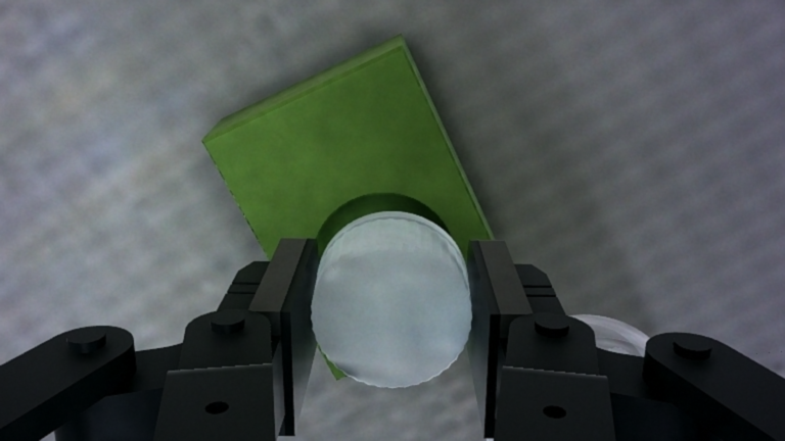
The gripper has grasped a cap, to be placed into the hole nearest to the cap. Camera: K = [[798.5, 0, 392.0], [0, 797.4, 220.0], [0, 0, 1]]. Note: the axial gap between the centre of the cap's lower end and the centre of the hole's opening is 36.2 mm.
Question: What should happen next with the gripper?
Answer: Move the cap 2.0 mm to the left and 10.5 mm away from the viewer. Then push it straight in.
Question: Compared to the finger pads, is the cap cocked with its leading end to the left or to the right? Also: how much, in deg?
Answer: Right, 1°
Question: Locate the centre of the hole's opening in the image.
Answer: [383, 261]
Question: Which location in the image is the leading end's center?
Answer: [392, 282]
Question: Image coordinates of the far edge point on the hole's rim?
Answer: [382, 327]
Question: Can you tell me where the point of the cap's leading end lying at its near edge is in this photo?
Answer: [394, 210]
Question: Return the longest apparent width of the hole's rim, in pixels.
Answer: 143 px
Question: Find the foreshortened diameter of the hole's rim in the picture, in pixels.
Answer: 133 px
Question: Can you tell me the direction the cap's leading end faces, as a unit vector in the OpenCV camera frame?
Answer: [0.03, -0.35, 0.94]
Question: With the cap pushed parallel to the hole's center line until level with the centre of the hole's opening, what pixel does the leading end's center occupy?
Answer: [392, 222]
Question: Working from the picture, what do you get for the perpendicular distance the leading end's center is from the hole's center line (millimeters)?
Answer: 10.7 mm
